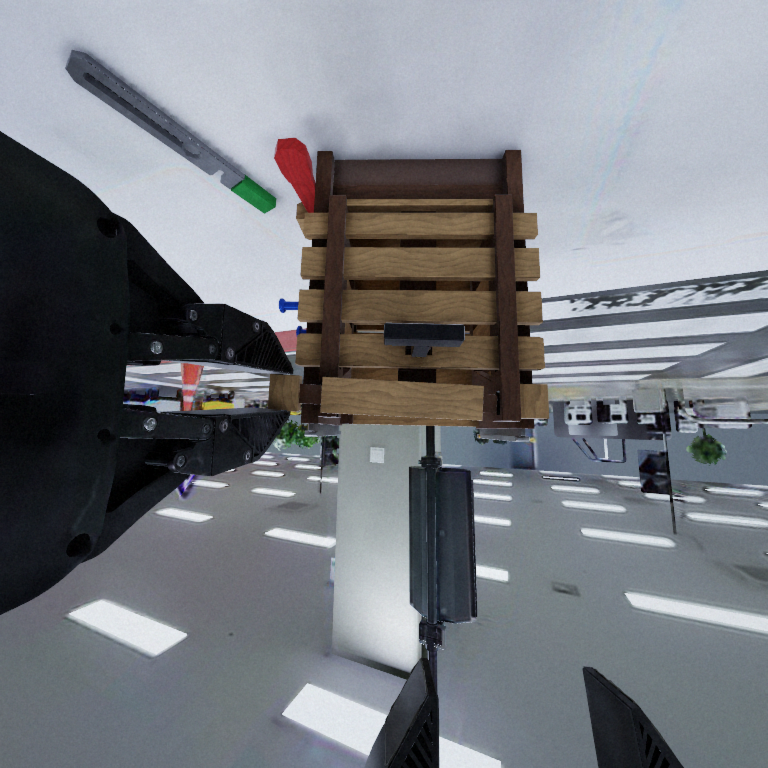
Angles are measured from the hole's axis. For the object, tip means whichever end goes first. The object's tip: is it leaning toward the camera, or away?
away
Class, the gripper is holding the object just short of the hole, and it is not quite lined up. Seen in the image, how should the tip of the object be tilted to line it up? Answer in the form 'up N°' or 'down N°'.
up 1.7°
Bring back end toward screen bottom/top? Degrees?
Toward screen bottom, 1.7°
